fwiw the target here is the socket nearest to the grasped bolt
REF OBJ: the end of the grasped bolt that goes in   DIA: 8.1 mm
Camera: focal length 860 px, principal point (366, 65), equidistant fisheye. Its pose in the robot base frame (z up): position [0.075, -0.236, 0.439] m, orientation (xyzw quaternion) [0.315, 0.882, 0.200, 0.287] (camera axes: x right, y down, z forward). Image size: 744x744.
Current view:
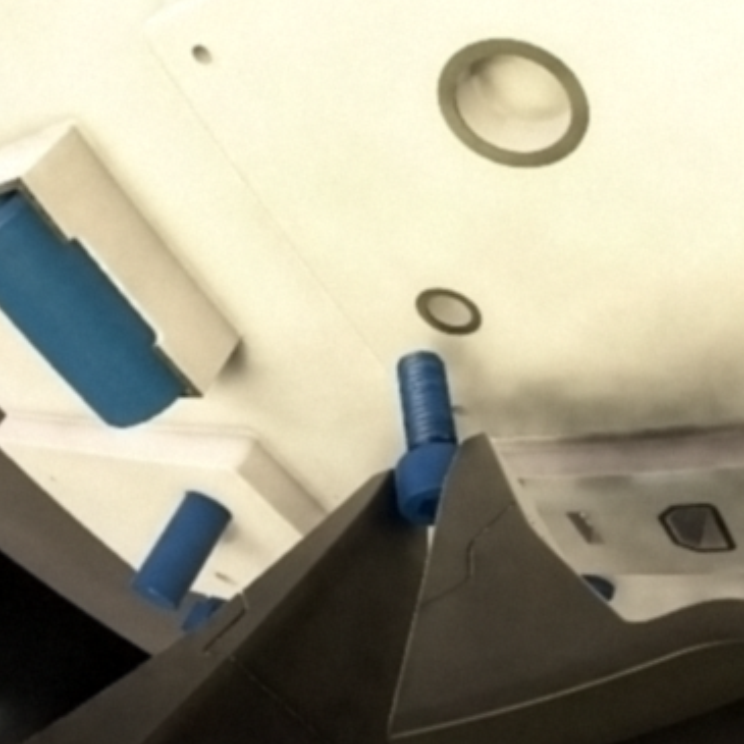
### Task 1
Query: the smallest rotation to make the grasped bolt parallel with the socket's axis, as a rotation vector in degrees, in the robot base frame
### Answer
[16, 21, 0]
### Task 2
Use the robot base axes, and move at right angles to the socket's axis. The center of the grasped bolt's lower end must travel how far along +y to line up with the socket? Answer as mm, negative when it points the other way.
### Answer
+1
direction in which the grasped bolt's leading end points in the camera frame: [-0.07, -0.51, 0.86]
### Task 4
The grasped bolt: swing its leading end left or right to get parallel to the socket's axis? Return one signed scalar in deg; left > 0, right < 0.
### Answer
-25
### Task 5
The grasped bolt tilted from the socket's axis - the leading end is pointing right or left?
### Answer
left
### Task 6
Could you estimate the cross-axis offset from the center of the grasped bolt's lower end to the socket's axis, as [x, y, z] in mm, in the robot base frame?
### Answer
[-0.1, 0.8, 0.0]
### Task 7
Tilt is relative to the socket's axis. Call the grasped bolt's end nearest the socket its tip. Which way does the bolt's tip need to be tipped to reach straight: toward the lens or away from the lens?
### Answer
Toward the lens, by 10°.
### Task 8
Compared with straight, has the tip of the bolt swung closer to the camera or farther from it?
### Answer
farther
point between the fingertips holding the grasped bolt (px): (449, 465)
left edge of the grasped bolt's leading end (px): (396, 363)
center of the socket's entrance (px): (448, 312)
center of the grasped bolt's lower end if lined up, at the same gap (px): (423, 367)
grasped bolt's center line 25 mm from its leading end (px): (439, 489)
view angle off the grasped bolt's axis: 52°
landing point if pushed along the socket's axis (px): (445, 309)
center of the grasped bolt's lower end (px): (420, 365)
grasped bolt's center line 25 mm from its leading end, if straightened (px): (364, 485)
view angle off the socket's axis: 53°
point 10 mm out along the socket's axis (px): (429, 354)
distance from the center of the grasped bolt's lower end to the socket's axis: 1 mm
